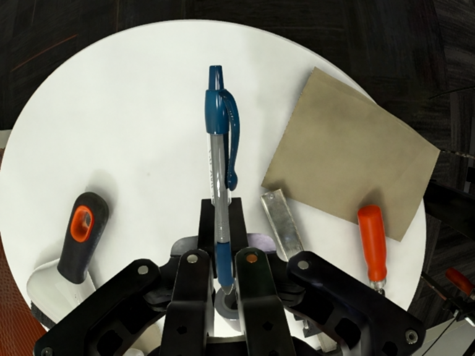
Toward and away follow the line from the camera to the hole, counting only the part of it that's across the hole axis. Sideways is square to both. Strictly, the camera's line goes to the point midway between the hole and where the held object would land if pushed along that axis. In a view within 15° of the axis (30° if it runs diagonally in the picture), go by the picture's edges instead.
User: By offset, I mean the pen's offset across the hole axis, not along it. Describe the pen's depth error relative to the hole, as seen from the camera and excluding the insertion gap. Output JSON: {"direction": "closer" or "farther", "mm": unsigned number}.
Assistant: {"direction": "farther", "mm": 3.9}

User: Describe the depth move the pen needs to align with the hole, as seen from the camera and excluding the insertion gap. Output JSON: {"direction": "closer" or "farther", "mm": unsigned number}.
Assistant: {"direction": "closer", "mm": 3.9}

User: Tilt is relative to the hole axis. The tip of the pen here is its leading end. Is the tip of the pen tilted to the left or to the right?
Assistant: The tip is tilted to the left.

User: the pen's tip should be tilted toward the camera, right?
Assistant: no

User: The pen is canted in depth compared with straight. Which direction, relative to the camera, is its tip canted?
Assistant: Toward the camera

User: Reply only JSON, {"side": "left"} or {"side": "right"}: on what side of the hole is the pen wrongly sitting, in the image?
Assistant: {"side": "left"}
